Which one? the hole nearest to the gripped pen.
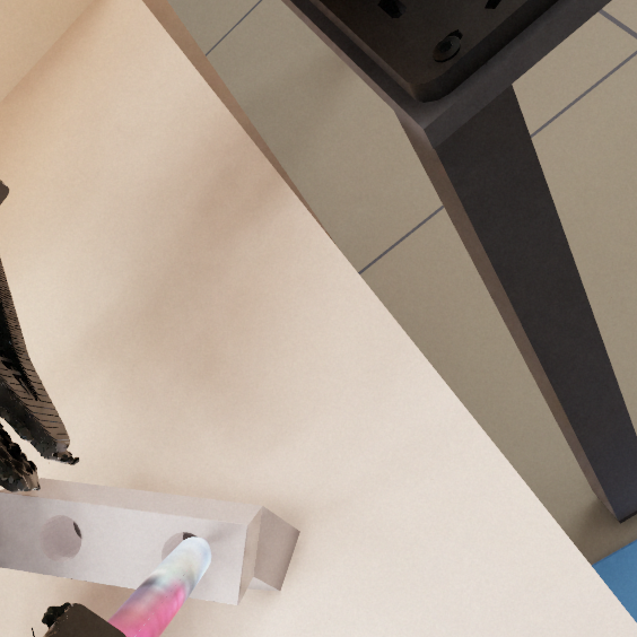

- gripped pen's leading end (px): (202, 544)
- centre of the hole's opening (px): (184, 556)
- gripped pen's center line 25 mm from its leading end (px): (182, 570)
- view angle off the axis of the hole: 15 degrees
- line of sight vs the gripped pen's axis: 21 degrees
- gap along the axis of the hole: 4.0 mm
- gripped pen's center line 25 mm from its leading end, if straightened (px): (188, 560)
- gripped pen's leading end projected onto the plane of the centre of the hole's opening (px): (205, 542)
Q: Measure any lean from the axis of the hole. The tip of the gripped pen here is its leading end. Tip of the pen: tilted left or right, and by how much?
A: Right by 3°
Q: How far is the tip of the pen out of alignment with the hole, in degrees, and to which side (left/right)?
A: 3 degrees, right
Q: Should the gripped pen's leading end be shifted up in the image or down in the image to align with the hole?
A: down
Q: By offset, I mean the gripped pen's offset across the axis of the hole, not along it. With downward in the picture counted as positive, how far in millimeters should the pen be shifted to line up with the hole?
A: +4.8 mm
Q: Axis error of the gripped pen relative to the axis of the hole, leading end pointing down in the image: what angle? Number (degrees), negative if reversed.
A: -6
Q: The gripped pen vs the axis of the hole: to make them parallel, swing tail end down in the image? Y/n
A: no
